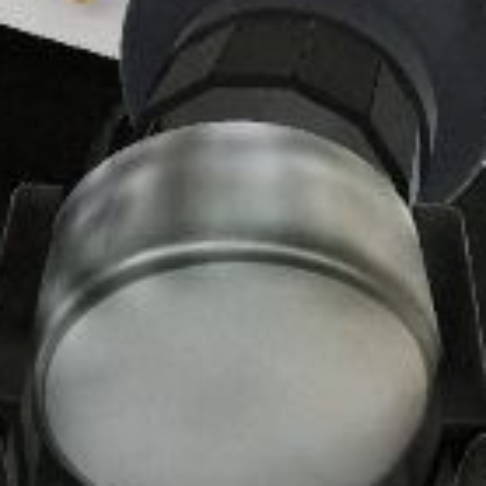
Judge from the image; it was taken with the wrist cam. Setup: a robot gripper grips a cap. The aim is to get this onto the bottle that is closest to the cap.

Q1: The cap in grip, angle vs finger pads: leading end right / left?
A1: Left
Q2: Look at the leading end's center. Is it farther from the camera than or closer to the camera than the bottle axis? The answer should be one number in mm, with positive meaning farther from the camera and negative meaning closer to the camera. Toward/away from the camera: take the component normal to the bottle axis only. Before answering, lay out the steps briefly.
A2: Leading end at [232, 278], bottle at [257, 215]
Gap along the axis ≈ 14.0 mm
Pushed straight on, it lands at [252, 227]
Its miss has a component of 13.4 px farther from the camera
Scale that way ≈ 6.03 px/mm
Offset = 13.4 / 6.03 = 2.2 mm
Final answer: 2.2
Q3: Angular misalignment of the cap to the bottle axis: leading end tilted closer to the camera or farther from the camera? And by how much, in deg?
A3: Closer, 3°
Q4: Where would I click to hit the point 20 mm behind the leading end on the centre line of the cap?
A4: [235, 383]
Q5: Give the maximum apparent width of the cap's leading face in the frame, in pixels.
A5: 376 px
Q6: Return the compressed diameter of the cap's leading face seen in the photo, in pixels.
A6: 288 px
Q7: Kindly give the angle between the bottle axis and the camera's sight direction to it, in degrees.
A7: 31°
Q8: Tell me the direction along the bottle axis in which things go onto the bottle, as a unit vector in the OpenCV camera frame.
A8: [0.24, -0.28, 0.93]
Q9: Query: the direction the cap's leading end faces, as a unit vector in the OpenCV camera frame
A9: [0.02, -0.41, 0.91]
